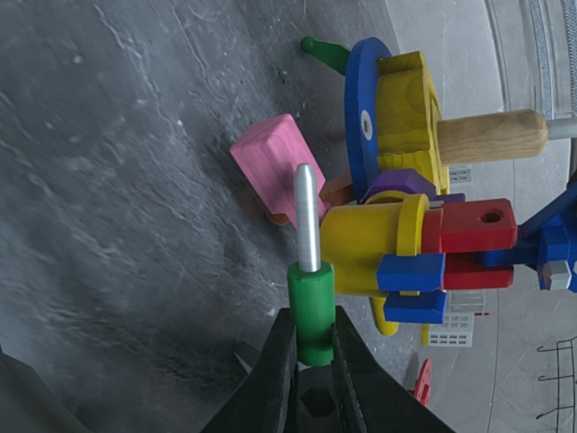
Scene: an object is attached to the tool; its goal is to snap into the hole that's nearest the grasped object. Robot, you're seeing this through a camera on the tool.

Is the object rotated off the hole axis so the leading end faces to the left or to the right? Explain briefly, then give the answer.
Leading end at (315, 355)
50 mm back along its center line: (306, 212)
If it were straight, that would be at (263, 227)
The difference has a component of 48.1 px to the right
At about 3.88 px/mm, that's 48.1 / 3.88 = 12.4 mm
Its tail end leans asin(12.4 / 50) = 14° that way, so its leading end points to the left
Answer: Left
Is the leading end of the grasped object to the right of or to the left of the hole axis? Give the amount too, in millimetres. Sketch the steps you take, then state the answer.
Leading end at (315, 355), hole at (318, 401)
Gap along the axis ≈ 27.8 mm
Pushed straight in, it lands at (333, 395)
Its miss has a component of 16.3 px to the right
Scale that way ≈ 2.59 px/mm
Offset = 16.3 / 2.59 = 6.3 mm
Answer: 6.3 mm right
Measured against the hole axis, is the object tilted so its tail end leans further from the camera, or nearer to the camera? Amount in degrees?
4° further
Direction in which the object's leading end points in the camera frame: [0.05, 0.99, 0.13]
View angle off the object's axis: 47°
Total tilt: 15°
